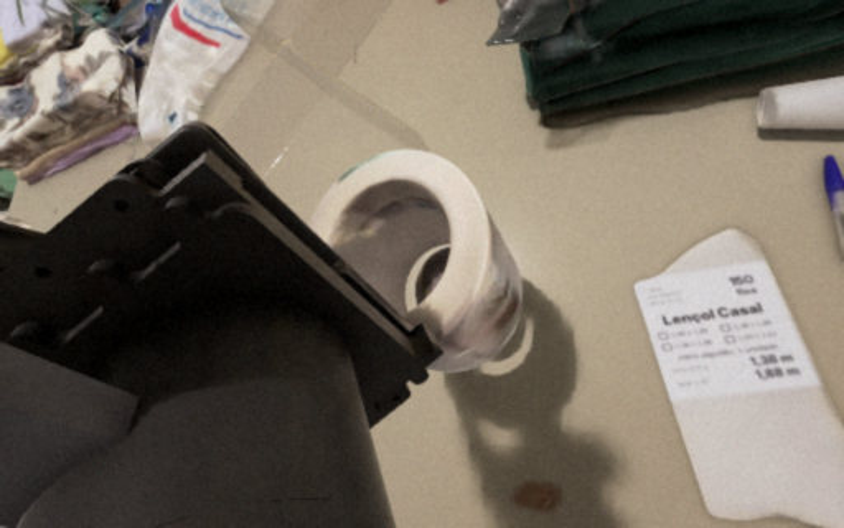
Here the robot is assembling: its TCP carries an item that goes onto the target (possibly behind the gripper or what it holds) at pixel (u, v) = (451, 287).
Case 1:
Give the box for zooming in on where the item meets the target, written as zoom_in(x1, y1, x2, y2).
zoom_in(340, 180, 590, 430)
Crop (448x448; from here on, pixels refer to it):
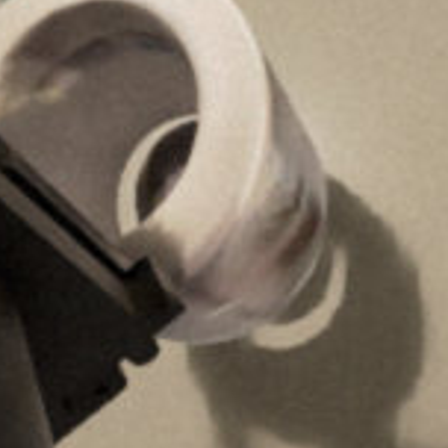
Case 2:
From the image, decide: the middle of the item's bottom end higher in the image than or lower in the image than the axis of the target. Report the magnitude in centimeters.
Lower, 0.39 cm
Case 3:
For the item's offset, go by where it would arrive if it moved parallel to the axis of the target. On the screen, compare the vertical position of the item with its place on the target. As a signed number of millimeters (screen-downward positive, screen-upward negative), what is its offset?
+3.9 mm
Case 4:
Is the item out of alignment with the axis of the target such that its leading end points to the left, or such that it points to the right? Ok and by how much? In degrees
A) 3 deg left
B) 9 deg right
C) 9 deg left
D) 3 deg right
D
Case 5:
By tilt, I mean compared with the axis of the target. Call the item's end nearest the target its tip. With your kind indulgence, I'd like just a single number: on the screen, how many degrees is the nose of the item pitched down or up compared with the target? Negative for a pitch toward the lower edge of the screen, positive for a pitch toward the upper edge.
-4°
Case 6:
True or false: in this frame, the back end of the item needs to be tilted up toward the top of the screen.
False
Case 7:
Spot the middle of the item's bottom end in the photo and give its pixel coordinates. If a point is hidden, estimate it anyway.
(194, 199)
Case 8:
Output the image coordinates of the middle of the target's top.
(200, 192)
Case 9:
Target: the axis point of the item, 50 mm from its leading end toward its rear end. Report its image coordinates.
(151, 164)
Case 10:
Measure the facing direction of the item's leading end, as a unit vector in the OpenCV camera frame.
[0.38, 0.32, 0.87]
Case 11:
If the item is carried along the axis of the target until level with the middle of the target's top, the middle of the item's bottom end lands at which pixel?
(197, 201)
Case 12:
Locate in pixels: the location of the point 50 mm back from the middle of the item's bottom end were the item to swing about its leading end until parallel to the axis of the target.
(158, 173)
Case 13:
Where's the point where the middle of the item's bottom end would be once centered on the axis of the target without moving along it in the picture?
(197, 190)
